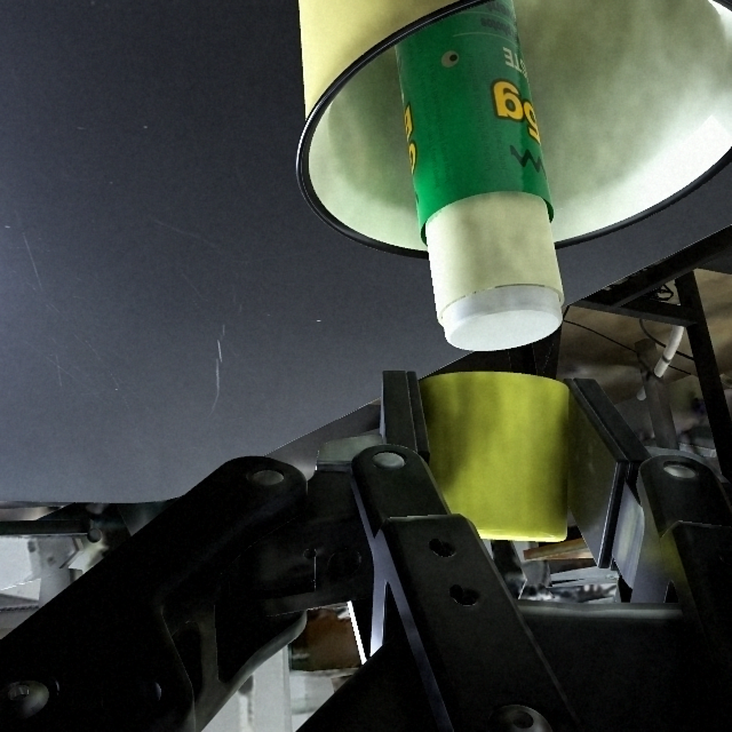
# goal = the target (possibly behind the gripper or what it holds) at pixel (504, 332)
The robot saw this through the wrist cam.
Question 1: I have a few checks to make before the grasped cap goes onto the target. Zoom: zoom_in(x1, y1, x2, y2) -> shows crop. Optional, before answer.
zoom_in(330, 260, 650, 580)
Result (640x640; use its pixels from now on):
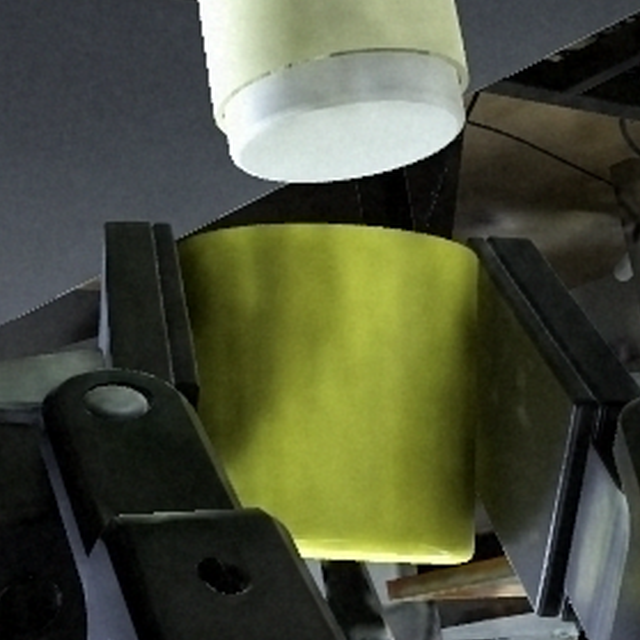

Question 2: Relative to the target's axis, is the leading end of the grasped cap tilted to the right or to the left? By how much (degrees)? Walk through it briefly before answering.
Leading end at (324, 256)
20 mm back along its center line: (319, 453)
If it were straight, that would be at (354, 450)
The difference has a component of 35.4 px to the left
At about 10.3 px/mm, that's 35.4 / 10.3 = 3.4 mm
Its back end leans asin(3.4 / 20) = 10° that way, so its leading end points to the right
Final answer: right, 10°

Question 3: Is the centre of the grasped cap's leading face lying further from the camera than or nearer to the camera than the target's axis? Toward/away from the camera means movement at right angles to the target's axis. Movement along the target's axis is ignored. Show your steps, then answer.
Leading end at (324, 256), target at (348, 144)
Gap along the axis ≈ 13.0 mm
Pushed straight on, it lands at (306, 137)
Its miss has a component of 13.5 px nearer to the camera
Scale that way ≈ 3.26 px/mm
Offset = 13.5 / 3.26 = 4.1 mm
Final answer: nearer

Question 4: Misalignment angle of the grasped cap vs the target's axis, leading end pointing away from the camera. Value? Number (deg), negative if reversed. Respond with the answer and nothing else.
-4

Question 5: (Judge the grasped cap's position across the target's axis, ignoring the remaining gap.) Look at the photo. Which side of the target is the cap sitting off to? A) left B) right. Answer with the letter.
A

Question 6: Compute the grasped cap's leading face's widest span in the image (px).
301 px

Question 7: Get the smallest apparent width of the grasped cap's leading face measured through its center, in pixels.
61 px

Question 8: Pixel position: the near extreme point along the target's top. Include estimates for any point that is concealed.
(342, 102)

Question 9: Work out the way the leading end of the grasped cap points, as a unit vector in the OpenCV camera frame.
[0.06, -0.97, 0.22]

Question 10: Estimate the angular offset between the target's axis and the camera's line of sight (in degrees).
70°
